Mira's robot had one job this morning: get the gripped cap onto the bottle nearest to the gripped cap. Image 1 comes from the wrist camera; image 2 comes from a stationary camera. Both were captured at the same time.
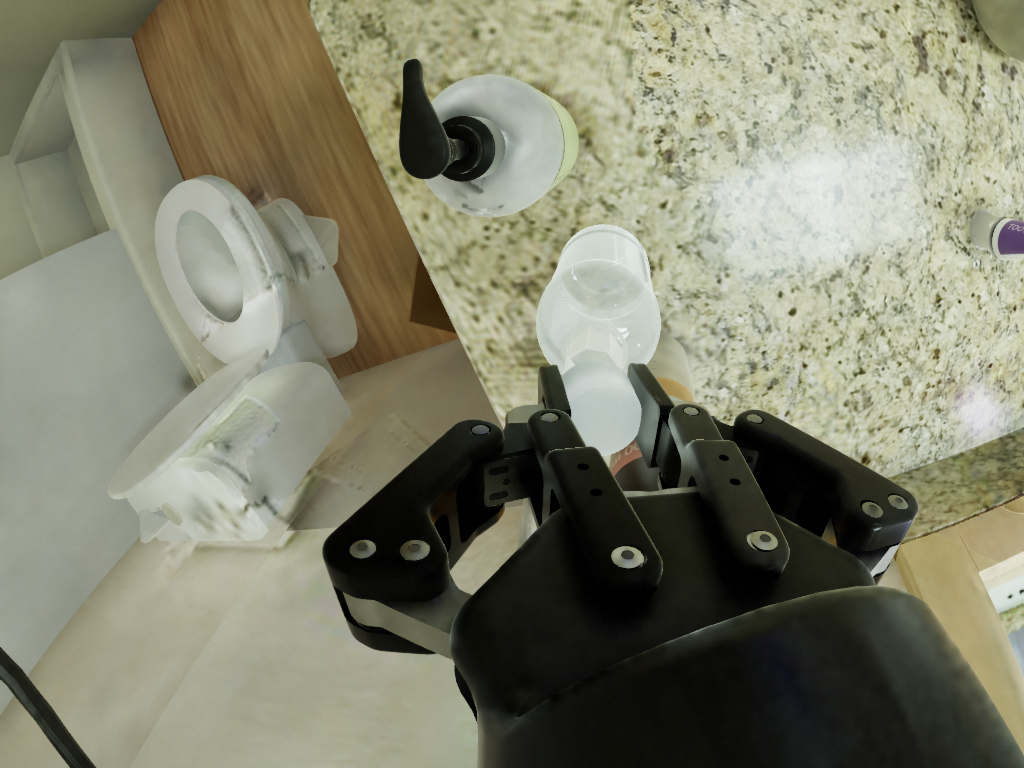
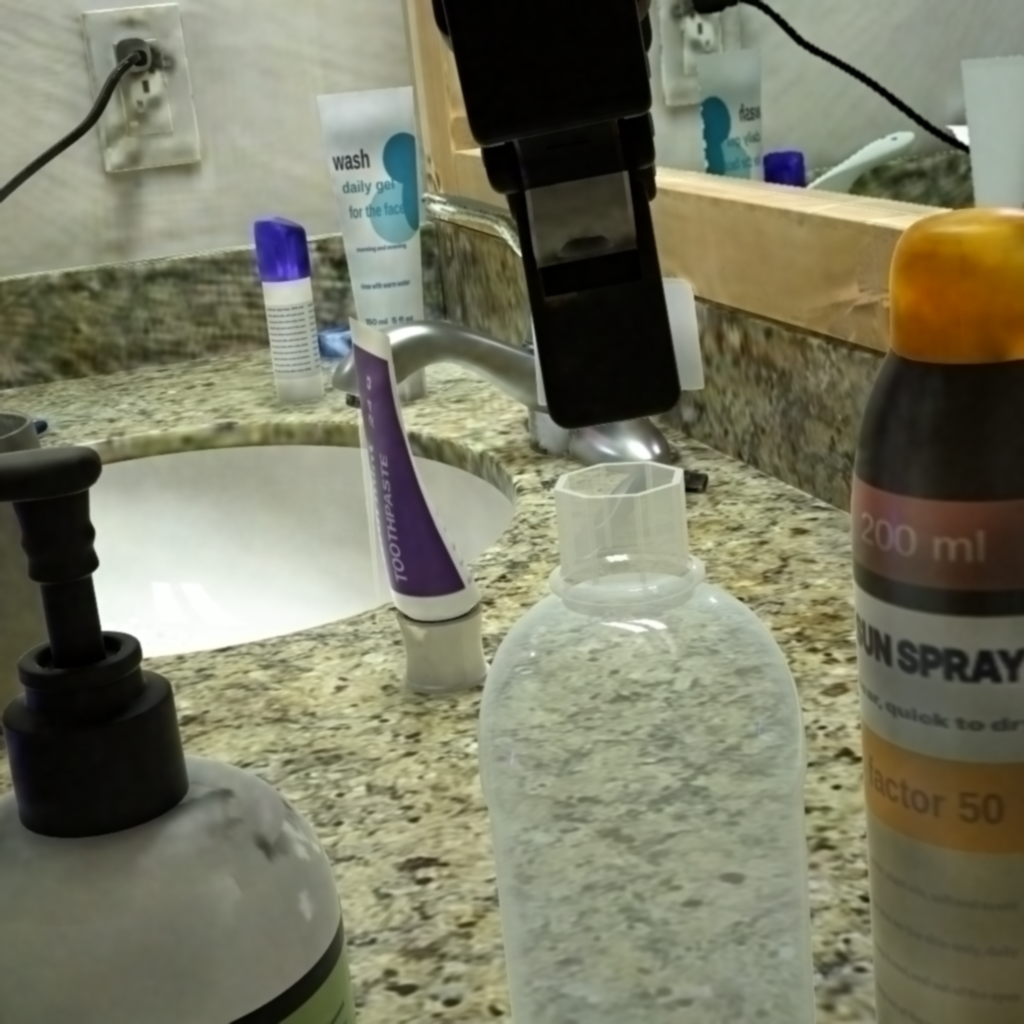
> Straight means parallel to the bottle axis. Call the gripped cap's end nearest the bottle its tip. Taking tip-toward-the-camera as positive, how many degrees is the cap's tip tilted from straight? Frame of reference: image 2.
14 degrees
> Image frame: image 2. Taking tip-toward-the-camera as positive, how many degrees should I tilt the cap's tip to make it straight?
-14 degrees
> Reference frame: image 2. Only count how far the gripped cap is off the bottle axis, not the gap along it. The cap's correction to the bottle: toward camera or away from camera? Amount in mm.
Toward camera, 0.9 mm.
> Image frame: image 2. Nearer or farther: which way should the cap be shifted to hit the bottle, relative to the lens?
Nearer
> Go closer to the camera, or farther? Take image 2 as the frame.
Closer.
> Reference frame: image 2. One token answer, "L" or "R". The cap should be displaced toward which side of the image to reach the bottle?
L
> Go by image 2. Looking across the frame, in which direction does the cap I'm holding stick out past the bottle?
To the right.
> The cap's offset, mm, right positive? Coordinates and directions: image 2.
1.6 mm
